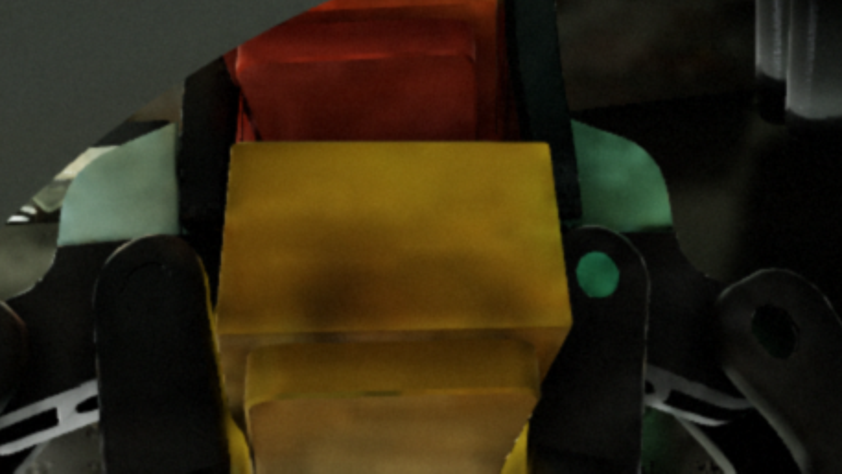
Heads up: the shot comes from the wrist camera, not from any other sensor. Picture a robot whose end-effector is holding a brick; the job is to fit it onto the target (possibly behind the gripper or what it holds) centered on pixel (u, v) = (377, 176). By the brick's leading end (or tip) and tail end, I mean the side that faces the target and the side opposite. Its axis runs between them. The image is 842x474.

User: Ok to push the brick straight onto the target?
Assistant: No. Turn the brick 8° counterclockwise, as seen from its tail end. Then slide it straight on.
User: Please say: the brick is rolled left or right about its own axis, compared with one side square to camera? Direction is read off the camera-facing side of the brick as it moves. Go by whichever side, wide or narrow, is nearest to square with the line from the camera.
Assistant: Right
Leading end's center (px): (376, 269)
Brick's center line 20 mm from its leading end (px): (379, 443)
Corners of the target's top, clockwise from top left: (226, 62), (478, 50), (484, 258), (305, 266)
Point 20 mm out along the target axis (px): (375, 333)
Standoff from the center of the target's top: 12.1 mm
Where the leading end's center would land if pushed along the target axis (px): (377, 178)
